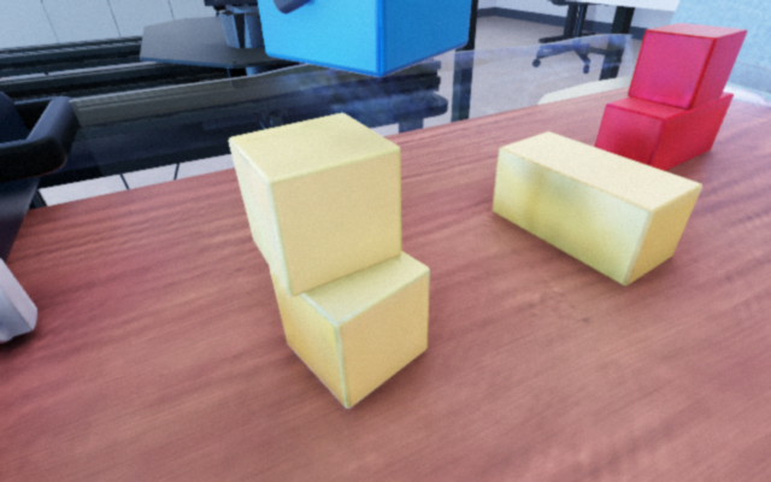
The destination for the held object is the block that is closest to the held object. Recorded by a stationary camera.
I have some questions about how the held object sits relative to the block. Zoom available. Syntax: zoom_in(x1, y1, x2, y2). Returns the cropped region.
zoom_in(170, 0, 650, 480)
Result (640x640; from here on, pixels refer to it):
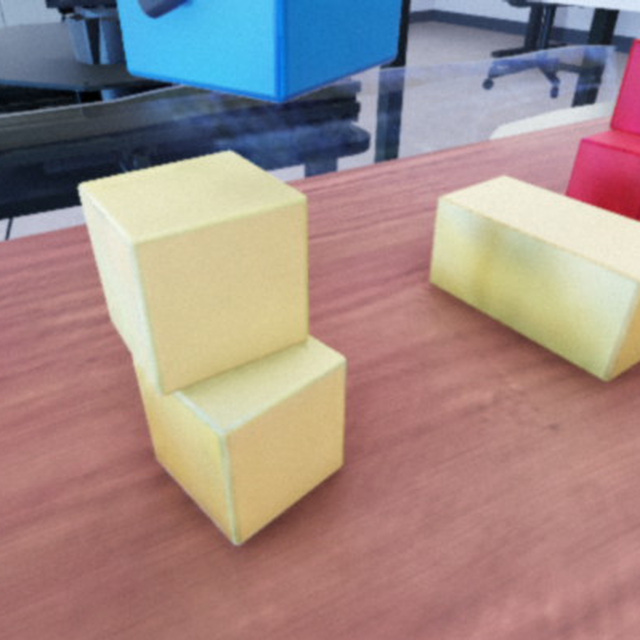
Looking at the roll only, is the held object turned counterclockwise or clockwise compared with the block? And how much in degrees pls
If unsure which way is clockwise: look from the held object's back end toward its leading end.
22° counterclockwise
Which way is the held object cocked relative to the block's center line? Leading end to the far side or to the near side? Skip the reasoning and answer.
far side
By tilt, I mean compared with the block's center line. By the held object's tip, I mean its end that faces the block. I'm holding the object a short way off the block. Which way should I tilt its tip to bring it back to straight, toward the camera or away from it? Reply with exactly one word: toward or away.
toward
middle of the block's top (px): (188, 188)
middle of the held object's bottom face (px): (265, 68)
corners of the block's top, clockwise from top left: (74, 182), (231, 148), (313, 194), (127, 244)
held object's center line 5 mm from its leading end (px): (264, 30)
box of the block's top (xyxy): [74, 148, 313, 244]
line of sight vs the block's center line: 69°
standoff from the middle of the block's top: 18.5 mm
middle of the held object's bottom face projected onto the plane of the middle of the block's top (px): (271, 187)
